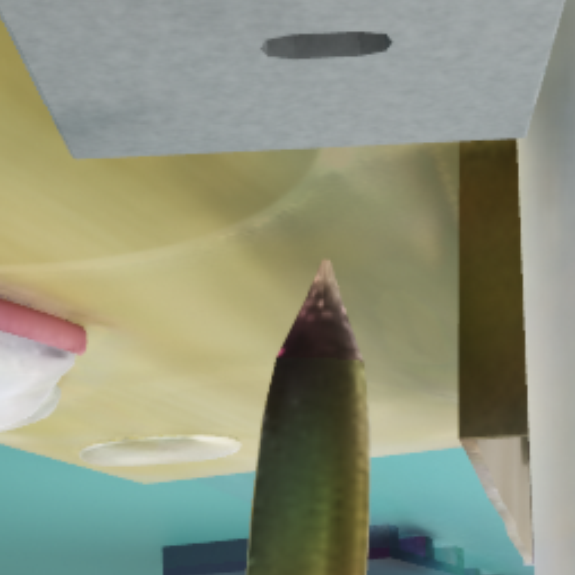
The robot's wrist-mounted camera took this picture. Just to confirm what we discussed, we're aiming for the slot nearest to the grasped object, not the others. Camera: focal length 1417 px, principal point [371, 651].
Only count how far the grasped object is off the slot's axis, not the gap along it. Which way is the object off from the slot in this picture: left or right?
left
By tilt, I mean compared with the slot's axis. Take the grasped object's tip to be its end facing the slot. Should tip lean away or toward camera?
toward
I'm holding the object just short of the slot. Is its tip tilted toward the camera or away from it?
Away from the camera.
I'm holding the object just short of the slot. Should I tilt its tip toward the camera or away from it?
Toward the camera.
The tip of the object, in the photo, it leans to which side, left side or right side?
right
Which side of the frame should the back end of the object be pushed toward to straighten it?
Right
